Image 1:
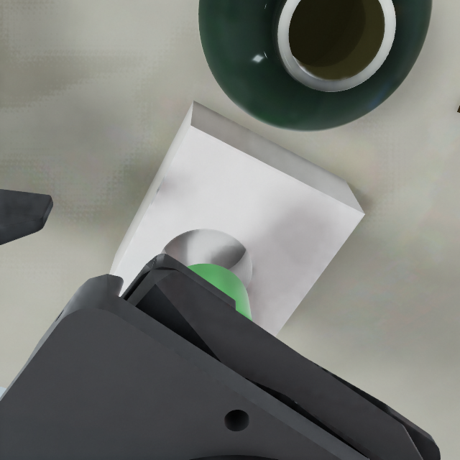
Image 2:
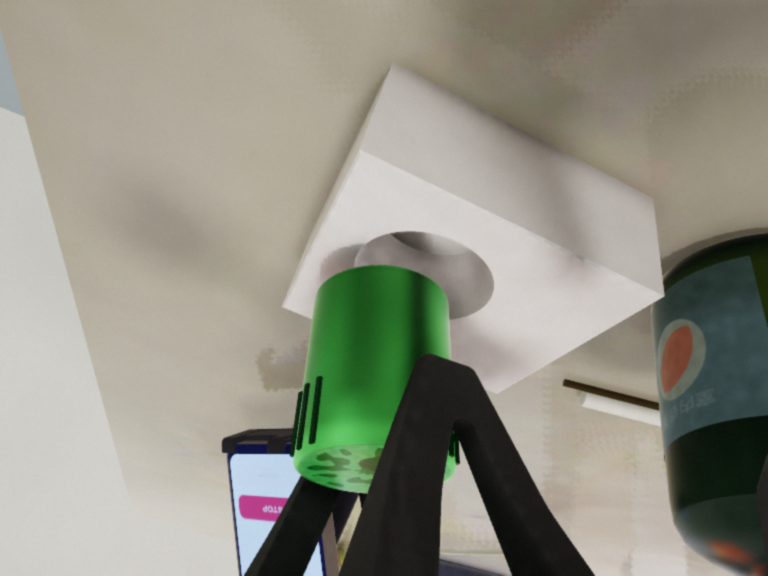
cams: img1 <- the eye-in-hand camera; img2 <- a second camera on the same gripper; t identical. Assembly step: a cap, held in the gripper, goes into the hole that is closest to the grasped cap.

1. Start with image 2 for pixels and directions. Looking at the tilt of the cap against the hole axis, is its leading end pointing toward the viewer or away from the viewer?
away
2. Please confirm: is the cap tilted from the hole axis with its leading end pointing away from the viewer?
yes
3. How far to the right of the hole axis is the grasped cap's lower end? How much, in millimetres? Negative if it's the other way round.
-9
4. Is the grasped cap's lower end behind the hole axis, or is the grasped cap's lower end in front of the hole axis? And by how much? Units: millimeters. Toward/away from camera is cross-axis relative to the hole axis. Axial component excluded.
2 mm behind
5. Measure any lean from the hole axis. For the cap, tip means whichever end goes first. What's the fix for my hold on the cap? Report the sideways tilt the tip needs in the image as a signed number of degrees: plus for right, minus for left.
10°
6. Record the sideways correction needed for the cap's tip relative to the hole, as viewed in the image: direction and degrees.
Right, 10°
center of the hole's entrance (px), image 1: (204, 270)
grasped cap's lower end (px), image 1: (204, 304)
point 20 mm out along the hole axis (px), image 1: (204, 299)
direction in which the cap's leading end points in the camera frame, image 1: [-0.04, -0.31, 0.95]
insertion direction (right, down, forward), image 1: [-0.03, -0.47, 0.88]
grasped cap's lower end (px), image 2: (381, 306)
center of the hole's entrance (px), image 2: (422, 280)
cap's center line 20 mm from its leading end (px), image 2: (378, 371)
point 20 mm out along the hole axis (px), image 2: (409, 339)
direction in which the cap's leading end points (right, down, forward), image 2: [0.03, -0.80, 0.60]
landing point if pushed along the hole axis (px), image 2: (389, 275)
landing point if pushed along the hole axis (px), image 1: (204, 289)
